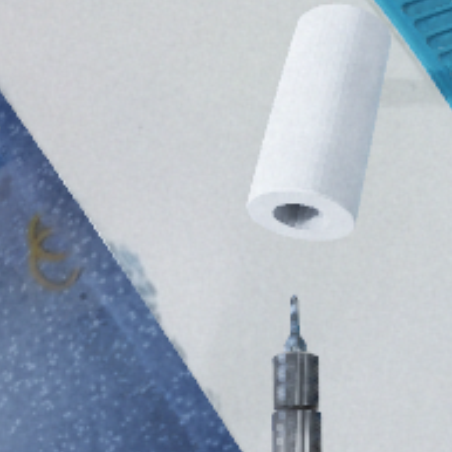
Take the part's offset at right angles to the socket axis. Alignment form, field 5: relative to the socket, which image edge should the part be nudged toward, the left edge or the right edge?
Left edge
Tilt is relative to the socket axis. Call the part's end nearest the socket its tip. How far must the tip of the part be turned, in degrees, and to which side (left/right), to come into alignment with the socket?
11 degrees, right
